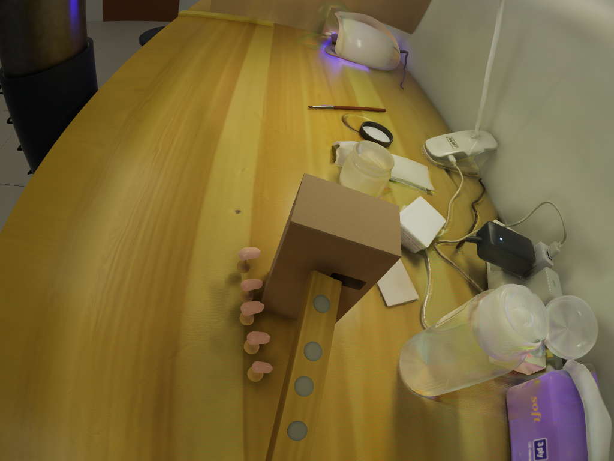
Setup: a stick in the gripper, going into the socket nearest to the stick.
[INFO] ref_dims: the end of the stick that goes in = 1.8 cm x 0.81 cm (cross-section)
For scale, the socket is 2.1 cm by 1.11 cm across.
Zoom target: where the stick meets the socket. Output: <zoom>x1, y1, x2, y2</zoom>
<zoom>190, 190, 390, 390</zoom>
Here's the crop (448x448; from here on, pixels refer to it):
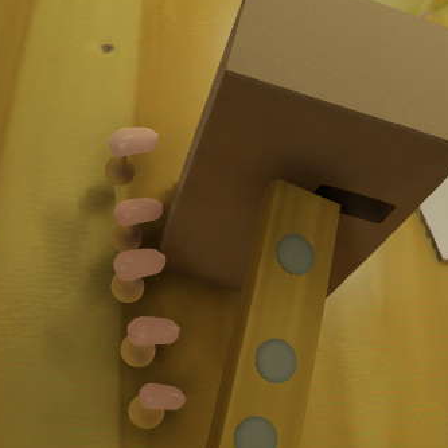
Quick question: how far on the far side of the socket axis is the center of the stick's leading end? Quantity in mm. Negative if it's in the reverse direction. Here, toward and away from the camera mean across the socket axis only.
-9
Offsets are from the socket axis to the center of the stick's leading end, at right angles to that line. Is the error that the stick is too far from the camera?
No
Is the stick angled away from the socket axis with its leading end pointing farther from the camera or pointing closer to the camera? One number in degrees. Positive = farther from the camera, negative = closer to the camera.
-4
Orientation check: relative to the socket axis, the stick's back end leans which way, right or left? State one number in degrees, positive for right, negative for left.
-1
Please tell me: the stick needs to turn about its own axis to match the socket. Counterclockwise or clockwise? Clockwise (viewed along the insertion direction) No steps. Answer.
counterclockwise
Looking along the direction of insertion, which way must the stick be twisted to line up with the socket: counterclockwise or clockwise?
counterclockwise
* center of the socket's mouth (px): (351,204)
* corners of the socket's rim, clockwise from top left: (320,182), (398,205), (380,224), (306,203)
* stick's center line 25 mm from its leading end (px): (284,292)
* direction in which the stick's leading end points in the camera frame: [0.19, -0.79, 0.58]
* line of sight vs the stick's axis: 63°
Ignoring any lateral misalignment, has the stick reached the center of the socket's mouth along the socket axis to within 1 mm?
no
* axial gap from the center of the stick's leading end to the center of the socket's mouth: 5 mm
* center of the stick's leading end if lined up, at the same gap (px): (349,221)
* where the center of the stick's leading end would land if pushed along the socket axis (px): (305,178)
